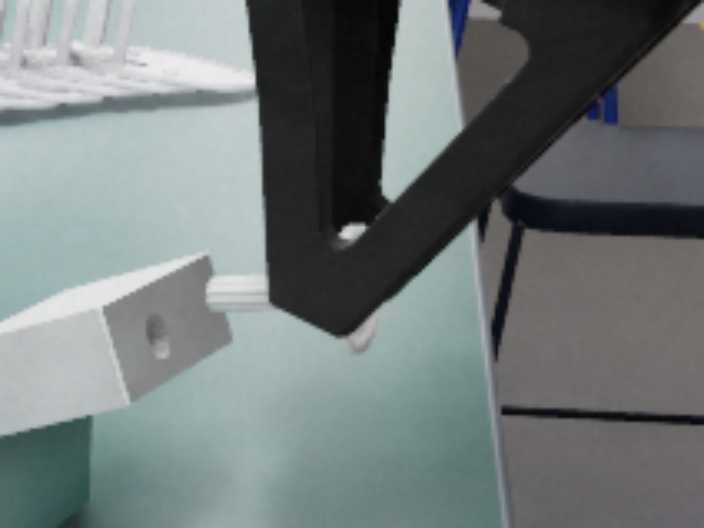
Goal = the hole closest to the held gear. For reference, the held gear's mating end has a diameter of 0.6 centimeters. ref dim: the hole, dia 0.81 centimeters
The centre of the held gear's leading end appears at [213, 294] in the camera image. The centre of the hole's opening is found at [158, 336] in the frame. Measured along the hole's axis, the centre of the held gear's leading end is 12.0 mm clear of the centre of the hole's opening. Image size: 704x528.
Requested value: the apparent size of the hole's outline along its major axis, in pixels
48
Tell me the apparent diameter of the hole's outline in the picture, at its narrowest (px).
21
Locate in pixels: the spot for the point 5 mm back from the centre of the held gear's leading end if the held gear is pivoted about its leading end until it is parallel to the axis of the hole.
[239, 287]
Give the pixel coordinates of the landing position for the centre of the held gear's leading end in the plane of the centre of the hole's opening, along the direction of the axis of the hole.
[151, 310]
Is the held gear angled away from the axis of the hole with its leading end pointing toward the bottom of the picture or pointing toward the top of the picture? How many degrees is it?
12° up
